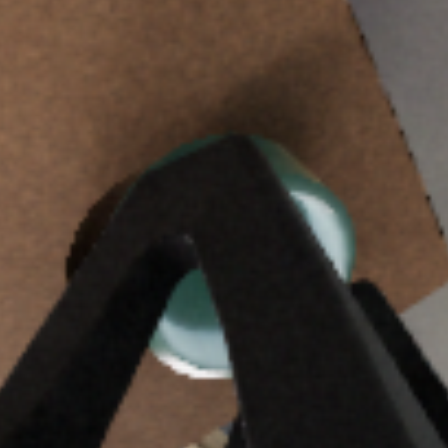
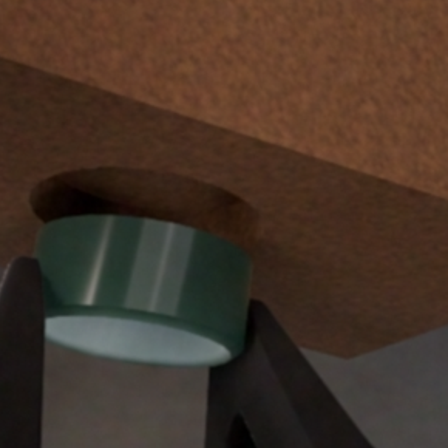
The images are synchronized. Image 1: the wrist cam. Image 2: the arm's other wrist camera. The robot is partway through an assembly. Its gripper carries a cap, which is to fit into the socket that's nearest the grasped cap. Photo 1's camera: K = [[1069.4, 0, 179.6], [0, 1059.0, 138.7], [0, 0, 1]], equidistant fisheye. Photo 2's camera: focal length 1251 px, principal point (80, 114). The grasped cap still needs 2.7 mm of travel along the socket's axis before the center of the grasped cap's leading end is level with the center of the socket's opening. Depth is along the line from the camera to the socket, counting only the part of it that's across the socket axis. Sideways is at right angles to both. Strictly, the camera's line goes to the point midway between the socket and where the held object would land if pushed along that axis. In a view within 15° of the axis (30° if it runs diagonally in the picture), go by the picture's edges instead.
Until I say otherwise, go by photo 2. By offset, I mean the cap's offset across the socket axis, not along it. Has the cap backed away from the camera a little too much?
Yes
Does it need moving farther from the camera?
No.
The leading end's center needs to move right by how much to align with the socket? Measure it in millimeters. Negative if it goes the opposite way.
-0.4
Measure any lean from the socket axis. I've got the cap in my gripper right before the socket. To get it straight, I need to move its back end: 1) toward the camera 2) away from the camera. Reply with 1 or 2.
1
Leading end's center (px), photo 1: (212, 235)
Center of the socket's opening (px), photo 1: (180, 256)
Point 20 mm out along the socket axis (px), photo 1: (240, 351)
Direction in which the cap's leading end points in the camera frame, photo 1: [-0.38, -0.41, 0.83]
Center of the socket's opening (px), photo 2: (145, 217)
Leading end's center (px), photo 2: (143, 251)
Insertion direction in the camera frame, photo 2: [0.14, -0.89, 0.44]
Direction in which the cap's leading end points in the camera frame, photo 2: [0.15, -0.91, 0.37]
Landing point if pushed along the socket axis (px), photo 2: (146, 232)
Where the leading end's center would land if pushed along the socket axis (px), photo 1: (205, 224)
